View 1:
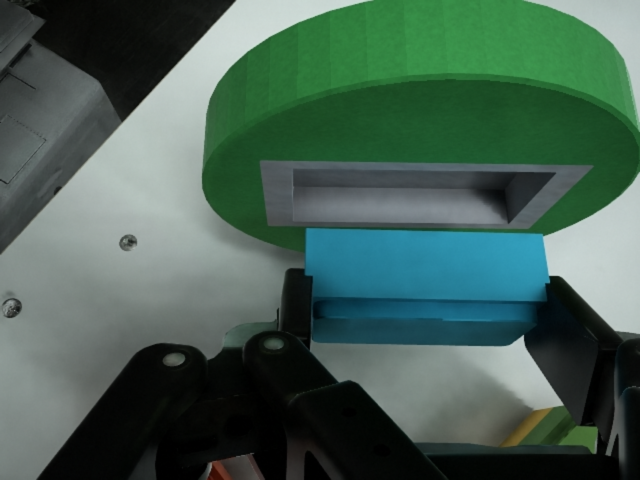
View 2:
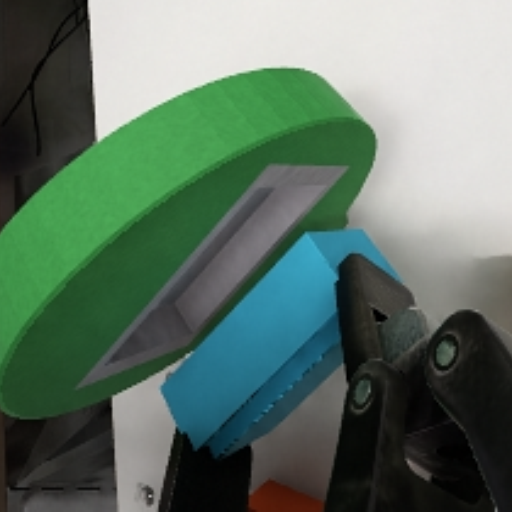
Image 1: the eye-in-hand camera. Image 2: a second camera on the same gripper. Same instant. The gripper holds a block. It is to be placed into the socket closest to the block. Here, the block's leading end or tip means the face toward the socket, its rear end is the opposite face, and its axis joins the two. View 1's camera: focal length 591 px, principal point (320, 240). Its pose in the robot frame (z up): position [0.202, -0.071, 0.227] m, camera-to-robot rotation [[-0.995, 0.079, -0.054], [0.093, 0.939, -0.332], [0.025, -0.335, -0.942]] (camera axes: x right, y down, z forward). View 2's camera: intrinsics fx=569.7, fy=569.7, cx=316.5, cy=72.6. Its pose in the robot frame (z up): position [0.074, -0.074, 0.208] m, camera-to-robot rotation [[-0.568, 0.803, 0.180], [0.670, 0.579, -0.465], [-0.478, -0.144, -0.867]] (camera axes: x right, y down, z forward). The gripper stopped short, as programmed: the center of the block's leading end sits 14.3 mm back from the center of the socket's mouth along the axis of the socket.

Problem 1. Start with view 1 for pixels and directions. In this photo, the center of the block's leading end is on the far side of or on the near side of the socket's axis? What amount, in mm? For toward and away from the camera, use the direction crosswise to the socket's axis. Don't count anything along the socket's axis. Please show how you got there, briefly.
View 1: leading end at (414, 253), socket at (412, 199)
View 2: leading end at (264, 305), socket at (221, 270)
Let g be the gap along the axis, d the offset away from view 1's camera, and s the offset to the right in view 1
s ≈ -0.3 mm
In view 1 it looks 15.8 mm out along the axis: 0.92 g + 0.39 d = 15.8
In view 2 it looks 4.5 mm across the axis (right is positive): 0.72 d + 0.69 s = 4.5
Solving: g = 14.4 mm, d = 6.5 mm
=> Far side, 6.5 mm

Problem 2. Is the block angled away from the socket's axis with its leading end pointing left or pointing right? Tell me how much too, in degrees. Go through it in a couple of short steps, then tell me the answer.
Leading end at (414, 253)
20 mm back along its center line: (418, 319)
If it were straight, that would be at (418, 321)
The difference has a component of 0.1 px left
At about 3.63 px/mm, that's 0.1 / 3.63 = 0.0 mm
Its rear end leans asin(0.0 / 20) = 0° that way
=> 0 deg

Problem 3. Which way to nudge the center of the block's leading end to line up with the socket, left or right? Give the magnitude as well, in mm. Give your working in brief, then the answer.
Leading end at (414, 253), socket at (412, 199)
Gap along the axis ≈ 14.3 mm
Pushed straight in, it lands at (411, 208)
Its miss has a component of 1.1 px left
Scale that way ≈ 3.44 px/mm
Offset = 1.1 / 3.44 = 0.3 mm
=> Right, 0.3 mm

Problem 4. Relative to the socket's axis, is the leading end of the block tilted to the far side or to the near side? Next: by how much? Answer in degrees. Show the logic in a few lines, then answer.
If it were straight, the block would be seen about 72° from end-on
It's seen about 68° from end-on
Its rear end leans 72 - 68 = 4° to the near side, so its leading end points to the far side
=> Far side, 4 deg

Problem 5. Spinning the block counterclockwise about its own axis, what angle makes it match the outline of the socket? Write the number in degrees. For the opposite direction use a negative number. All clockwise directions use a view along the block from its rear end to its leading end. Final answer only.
0
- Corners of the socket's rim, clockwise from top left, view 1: (291, 168), (557, 172), (508, 223), (292, 221)
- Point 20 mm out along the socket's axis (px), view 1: (416, 265)
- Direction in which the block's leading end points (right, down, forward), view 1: [0.01, -0.91, 0.41]
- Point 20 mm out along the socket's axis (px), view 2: (260, 329)
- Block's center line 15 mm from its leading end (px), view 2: (293, 352)
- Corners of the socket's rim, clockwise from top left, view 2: (258, 187), (327, 184), (193, 333), (102, 366)
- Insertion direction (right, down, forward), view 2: [-0.62, -0.65, 0.45]
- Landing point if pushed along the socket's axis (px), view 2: (236, 265)

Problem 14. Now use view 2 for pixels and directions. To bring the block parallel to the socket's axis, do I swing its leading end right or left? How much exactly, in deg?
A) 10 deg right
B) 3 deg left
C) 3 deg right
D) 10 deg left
B

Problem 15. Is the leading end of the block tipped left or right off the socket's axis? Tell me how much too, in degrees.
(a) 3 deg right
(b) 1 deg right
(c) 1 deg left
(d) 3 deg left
a
